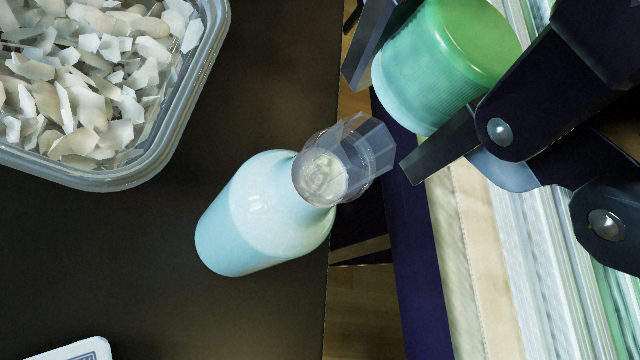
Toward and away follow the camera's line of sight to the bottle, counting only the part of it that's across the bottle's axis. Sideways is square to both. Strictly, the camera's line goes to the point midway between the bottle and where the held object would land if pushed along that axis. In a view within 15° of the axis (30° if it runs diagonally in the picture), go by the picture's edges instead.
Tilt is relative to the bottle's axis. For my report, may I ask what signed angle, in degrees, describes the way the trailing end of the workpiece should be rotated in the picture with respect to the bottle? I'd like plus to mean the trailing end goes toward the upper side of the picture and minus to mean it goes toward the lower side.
-5°

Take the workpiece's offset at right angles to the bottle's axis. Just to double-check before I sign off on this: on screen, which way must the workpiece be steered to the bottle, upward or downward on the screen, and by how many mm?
Downward, 3.5 mm

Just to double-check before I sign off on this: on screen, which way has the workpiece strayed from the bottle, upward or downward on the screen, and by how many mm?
Upward, 3.5 mm

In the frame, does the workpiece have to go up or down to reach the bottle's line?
It has to go down in the frame.

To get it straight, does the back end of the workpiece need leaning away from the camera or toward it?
Toward the camera

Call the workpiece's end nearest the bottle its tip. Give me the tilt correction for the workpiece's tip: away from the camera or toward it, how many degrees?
Away from the camera, 5°

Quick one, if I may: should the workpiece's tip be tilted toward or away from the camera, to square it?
Away
